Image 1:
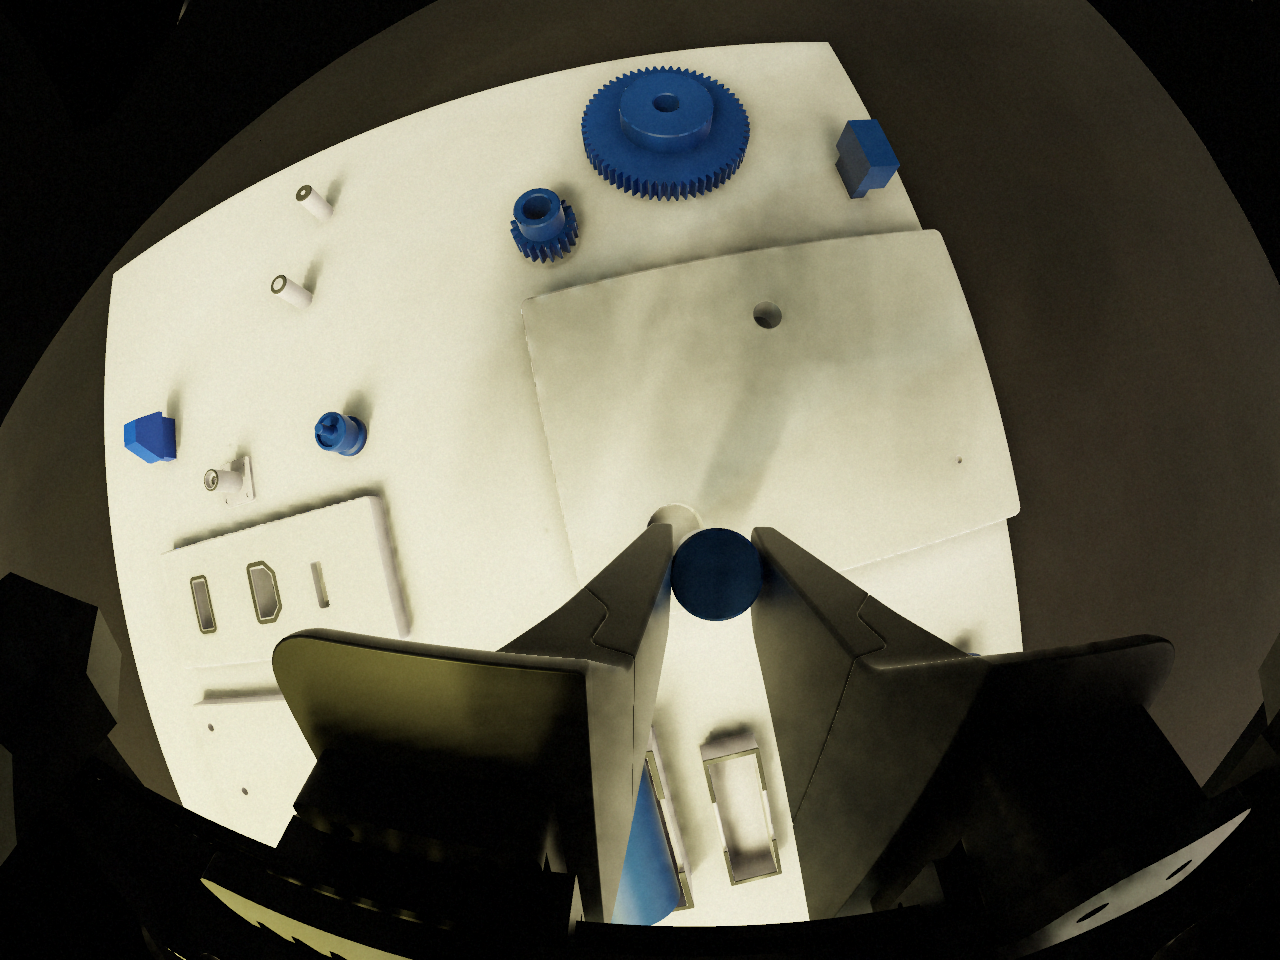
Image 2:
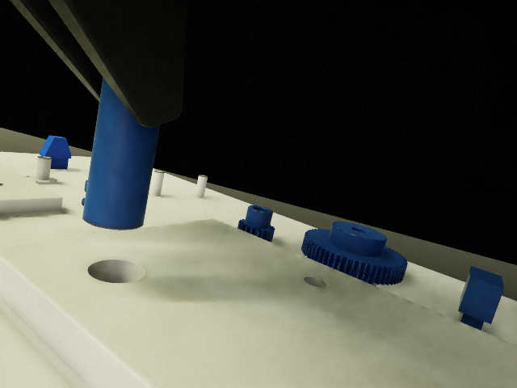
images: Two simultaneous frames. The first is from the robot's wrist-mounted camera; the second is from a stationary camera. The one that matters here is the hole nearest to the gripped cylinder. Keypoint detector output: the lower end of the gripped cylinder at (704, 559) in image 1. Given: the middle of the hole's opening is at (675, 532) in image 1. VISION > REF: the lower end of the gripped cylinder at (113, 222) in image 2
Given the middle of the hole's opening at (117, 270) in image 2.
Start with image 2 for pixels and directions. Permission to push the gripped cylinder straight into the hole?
Not yet. Tilt the gripped cylinder's rear end 4 degrees nearer to the camera, pivoting on its leading end. Move the gripped cylinder 3 mm to the right and 9 mm further from the camera. Then guide it straight in.
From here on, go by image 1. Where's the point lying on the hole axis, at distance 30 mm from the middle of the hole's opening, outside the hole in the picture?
(680, 537)
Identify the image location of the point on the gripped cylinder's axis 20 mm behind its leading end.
(708, 564)
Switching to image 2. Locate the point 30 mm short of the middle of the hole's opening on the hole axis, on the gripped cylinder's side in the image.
(131, 179)
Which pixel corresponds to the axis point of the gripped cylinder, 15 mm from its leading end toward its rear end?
(121, 170)
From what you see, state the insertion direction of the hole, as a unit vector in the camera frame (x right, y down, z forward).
[-0.21, 0.96, 0.18]
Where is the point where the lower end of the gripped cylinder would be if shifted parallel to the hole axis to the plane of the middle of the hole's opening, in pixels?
(104, 282)
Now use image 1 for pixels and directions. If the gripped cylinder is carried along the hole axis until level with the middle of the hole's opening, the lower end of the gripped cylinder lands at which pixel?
(698, 553)
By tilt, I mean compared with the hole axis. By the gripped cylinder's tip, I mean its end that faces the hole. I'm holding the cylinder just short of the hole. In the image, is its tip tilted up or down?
Down
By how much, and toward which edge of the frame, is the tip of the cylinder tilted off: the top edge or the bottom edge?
2° toward the bottom edge
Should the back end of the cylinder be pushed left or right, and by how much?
Right, 3°
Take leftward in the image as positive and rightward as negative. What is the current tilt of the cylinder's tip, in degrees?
-3°
